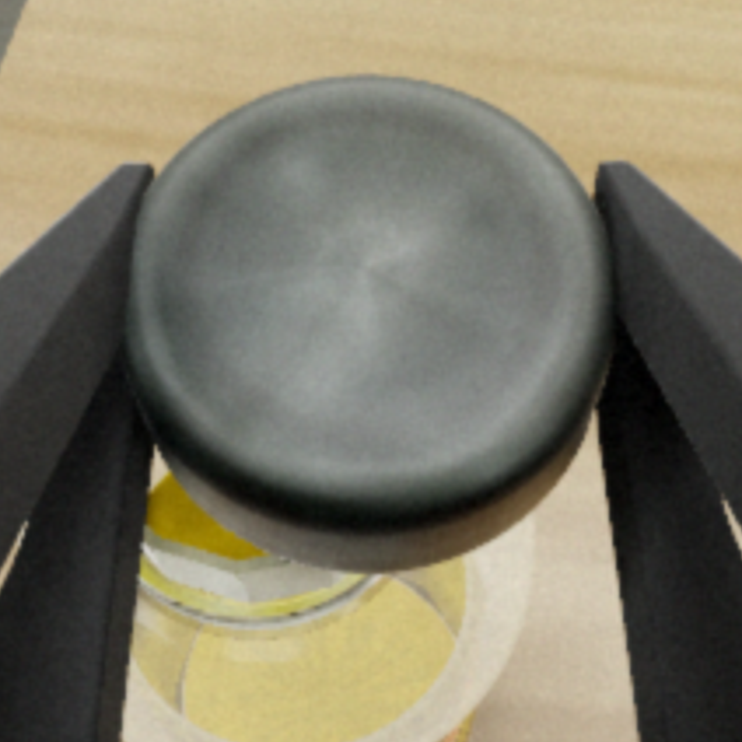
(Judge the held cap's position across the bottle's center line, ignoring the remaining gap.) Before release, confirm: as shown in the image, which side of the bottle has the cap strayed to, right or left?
Right
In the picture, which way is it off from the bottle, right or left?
right
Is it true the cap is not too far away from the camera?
Yes
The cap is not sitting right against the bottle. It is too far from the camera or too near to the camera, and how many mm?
Too near to the camera, by 4 mm.
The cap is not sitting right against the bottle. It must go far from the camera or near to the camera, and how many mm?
Far from the camera, by 4 mm.
